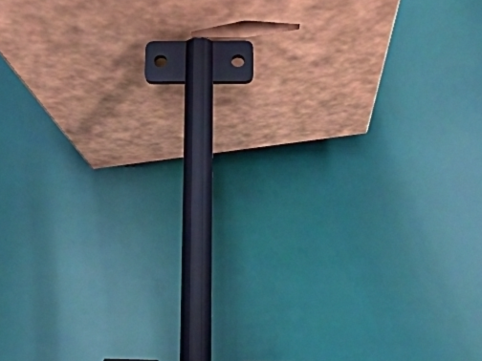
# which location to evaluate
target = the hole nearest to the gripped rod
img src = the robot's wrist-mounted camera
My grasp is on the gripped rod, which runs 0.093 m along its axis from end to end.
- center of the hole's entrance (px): (245, 29)
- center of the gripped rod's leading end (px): (199, 41)
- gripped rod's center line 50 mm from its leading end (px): (195, 345)
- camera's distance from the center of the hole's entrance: 10.2 cm
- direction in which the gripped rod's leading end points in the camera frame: [0.00, -0.98, 0.21]
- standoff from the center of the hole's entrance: 3.2 mm
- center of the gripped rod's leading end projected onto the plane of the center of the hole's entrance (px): (198, 26)
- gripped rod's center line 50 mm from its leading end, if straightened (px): (224, 340)
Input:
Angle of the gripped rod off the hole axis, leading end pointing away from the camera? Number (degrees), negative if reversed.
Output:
-8.6
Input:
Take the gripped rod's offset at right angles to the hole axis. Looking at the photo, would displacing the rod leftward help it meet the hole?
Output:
No
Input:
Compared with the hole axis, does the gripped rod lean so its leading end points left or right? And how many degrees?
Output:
right, 5.4 degrees
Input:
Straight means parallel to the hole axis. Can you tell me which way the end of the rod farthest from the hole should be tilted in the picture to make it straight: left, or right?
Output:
Right
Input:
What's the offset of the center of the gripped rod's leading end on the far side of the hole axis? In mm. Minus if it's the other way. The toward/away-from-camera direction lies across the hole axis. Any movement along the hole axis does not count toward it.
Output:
-2.1
